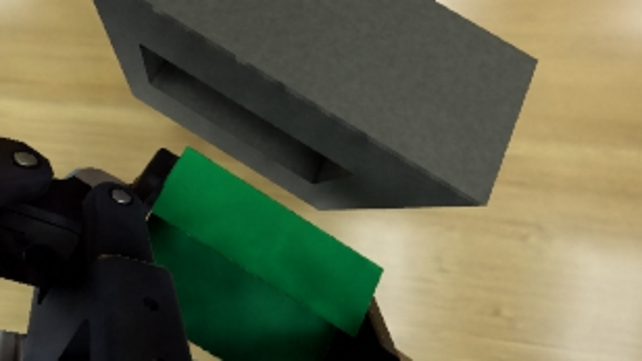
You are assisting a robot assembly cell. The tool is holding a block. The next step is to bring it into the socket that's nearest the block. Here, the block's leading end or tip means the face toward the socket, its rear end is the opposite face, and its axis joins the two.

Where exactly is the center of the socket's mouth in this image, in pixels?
(236, 122)

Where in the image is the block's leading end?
(271, 206)

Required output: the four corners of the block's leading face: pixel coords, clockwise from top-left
(187, 145), (385, 269), (335, 254), (179, 156)

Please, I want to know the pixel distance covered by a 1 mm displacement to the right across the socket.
3.2

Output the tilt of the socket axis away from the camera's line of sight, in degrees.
75 deg

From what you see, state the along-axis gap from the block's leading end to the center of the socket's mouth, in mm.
16 mm

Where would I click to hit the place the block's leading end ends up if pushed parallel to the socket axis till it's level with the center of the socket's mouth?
(295, 161)

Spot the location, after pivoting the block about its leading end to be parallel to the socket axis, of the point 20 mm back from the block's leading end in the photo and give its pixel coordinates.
(237, 268)

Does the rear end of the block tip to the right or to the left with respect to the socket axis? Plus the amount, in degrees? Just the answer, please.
0 deg

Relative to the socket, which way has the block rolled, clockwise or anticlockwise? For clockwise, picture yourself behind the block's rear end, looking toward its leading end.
Clockwise

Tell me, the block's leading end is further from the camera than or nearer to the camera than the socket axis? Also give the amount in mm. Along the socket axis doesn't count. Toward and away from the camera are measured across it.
Unclear from this view: somewhere between 3 mm further and 14 mm further. I'd look again from closer, or from another side.

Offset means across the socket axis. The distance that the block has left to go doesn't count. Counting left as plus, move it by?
22 mm

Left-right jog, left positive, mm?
22 mm

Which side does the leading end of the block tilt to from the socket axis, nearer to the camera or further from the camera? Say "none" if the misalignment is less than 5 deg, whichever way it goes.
none
